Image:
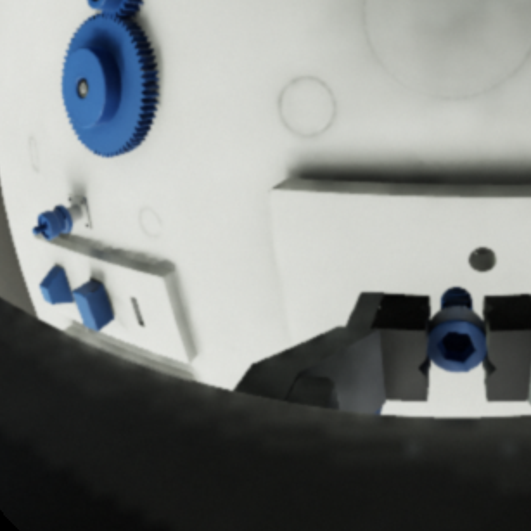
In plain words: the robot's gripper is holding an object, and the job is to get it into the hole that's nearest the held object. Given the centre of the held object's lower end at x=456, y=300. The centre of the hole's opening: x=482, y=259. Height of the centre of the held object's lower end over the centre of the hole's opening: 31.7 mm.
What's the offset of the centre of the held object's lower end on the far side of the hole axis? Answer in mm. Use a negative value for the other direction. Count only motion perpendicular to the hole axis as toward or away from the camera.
-3.6
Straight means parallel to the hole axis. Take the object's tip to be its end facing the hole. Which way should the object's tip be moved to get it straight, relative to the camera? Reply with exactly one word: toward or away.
toward
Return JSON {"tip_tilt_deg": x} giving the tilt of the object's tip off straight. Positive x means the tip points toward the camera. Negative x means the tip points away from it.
{"tip_tilt_deg": -12}
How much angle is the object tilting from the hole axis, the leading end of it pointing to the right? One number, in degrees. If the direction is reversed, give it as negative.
-1
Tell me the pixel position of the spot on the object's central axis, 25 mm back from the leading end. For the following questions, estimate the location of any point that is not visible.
x=455, y=340
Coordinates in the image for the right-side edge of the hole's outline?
x=496, y=259
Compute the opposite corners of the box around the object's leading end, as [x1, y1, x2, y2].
[440, 286, 471, 314]
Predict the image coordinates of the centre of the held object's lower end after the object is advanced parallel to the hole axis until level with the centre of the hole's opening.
x=459, y=250
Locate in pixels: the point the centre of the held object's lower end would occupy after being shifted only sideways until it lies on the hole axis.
x=486, y=311
